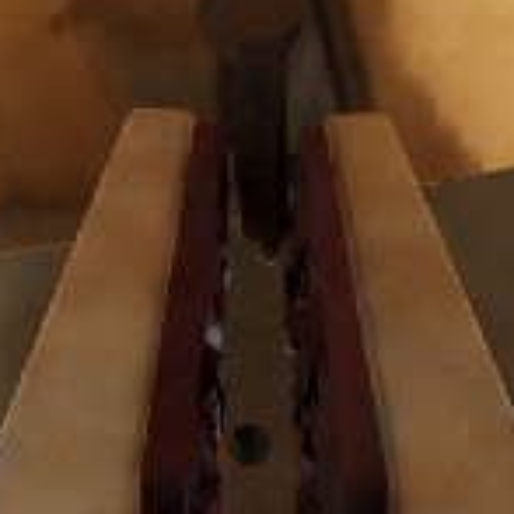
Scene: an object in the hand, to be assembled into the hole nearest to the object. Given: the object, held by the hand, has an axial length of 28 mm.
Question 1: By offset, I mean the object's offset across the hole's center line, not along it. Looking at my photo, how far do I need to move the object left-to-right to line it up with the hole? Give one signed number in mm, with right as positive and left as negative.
-3.0 mm

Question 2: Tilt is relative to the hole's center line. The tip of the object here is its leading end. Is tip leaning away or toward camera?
toward

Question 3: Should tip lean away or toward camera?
away

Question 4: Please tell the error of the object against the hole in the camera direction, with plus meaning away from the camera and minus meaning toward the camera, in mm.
+7.7 mm
